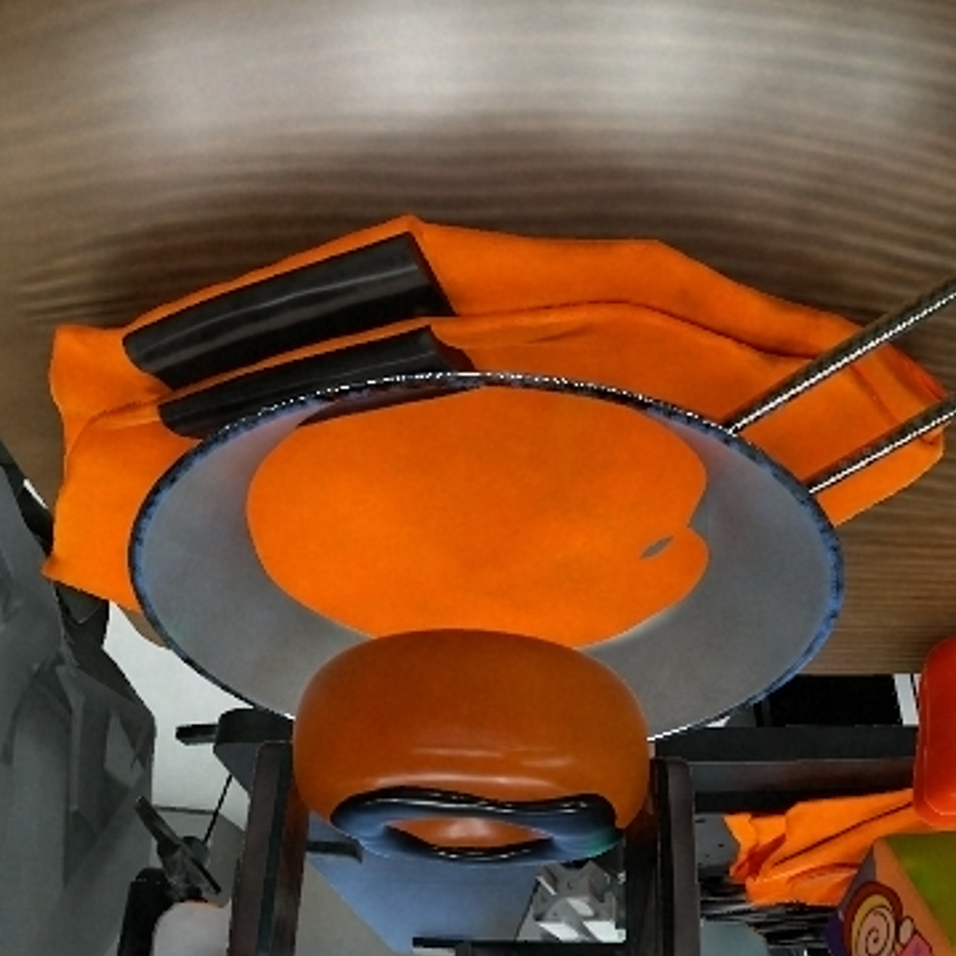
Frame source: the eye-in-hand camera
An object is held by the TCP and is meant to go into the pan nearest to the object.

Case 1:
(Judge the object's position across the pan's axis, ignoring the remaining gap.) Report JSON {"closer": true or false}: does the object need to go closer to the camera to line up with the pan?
{"closer": false}

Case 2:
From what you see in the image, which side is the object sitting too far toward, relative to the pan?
The left
